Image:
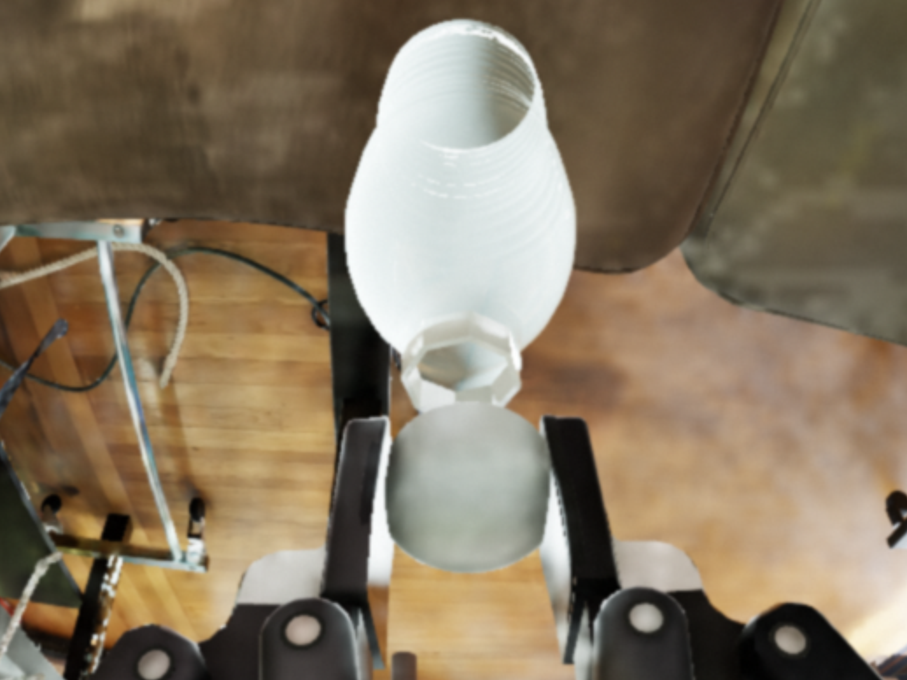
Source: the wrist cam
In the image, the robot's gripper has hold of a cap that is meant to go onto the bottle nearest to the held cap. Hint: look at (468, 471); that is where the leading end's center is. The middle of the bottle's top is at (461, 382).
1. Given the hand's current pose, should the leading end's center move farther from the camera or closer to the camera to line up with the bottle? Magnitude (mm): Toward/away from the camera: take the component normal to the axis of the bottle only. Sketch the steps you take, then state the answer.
Leading end at (468, 471), bottle at (461, 382)
Gap along the axis ≈ 24.5 mm
Pushed straight on, it lands at (465, 376)
Its miss has a component of 6.0 px closer to the camera
Scale that way ≈ 3.57 px/mm
Offset = 6.0 / 3.57 = 1.7 mm
=> 1.7 mm farther
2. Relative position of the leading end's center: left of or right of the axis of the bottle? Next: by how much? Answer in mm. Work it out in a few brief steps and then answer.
Leading end at (468, 471), bottle at (461, 382)
Gap along the axis ≈ 24.5 mm
Pushed straight on, it lands at (465, 376)
Its miss has a component of 3.9 px right
Scale that way ≈ 4.93 px/mm
Offset = 3.9 / 4.93 = 0.8 mm
=> 0.8 mm right
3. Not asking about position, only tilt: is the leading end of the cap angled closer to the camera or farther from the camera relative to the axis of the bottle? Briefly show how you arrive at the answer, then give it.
Leading end at (468, 471)
10 mm back along its center line: (469, 508)
If it were straight, that would be at (470, 517)
The difference has a component of 7.9 px closer to the camera
At about 3.43 px/mm, that's 7.9 / 3.43 = 2.3 mm
Its tail end leans asin(2.3 / 10) = 13° that way, so its leading end points farther from the camera
=> farther
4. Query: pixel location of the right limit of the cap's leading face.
(551, 468)
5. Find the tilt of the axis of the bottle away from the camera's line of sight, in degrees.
44
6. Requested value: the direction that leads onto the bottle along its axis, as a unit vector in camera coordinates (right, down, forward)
[-0.09, -0.78, 0.62]
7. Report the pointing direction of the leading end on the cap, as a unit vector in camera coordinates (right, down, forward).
[-0.09, -0.62, 0.78]
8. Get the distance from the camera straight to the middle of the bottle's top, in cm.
13.6 cm
